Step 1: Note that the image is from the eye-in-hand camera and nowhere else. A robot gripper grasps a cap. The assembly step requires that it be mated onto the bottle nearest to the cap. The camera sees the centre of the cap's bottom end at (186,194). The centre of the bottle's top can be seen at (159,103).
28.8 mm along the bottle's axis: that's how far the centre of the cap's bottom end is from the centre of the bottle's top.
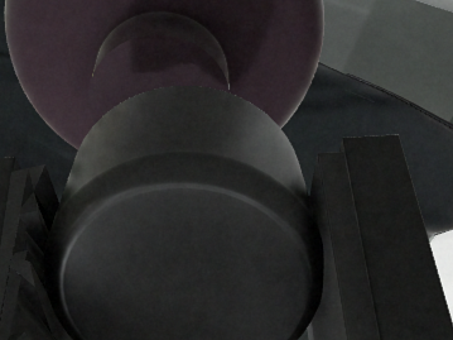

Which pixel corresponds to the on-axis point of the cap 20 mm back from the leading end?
(184,275)

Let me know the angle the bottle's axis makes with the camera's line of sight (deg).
28 deg

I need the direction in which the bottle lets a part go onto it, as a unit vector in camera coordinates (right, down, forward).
[0.01, -0.62, 0.79]

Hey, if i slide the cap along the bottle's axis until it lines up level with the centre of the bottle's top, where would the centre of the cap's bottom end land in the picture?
(187,102)

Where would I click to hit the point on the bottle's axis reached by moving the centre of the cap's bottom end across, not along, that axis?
(151,196)

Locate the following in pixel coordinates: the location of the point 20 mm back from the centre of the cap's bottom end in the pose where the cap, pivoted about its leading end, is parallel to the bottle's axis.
(184,289)

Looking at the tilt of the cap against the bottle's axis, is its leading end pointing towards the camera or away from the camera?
Away

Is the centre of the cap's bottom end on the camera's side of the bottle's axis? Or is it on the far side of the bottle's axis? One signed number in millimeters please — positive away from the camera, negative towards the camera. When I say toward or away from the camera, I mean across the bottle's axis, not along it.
-1

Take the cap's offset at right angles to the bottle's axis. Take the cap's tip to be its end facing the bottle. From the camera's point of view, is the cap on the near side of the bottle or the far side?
The near side.
